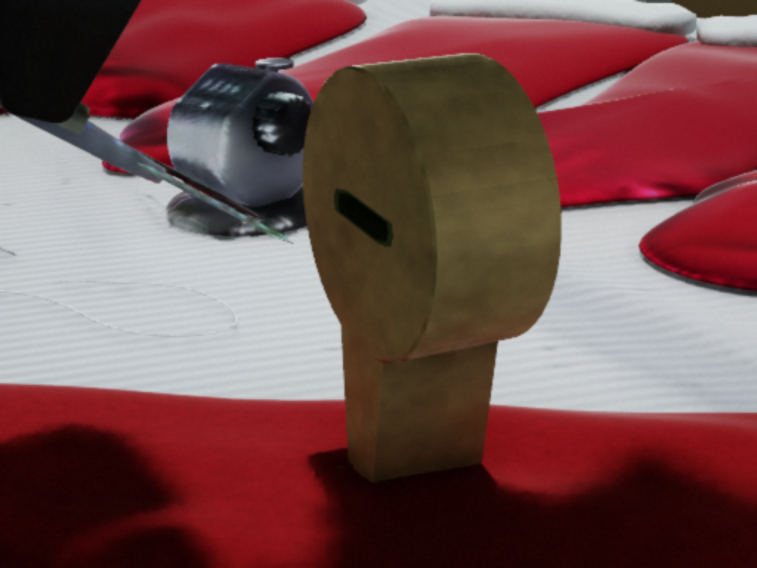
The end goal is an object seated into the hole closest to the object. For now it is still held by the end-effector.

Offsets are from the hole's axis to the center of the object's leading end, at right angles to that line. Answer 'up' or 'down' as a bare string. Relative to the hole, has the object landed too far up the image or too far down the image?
down

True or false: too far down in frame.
True

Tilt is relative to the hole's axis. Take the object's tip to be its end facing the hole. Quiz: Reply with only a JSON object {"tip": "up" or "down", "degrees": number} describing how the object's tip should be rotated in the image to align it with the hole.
{"tip": "up", "degrees": 30}

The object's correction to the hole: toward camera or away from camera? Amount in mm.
Away from camera, 7 mm.

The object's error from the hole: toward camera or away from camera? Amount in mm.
Toward camera, 7 mm.

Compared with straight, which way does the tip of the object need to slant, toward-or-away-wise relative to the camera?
Toward the camera

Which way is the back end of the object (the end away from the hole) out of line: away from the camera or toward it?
Toward it
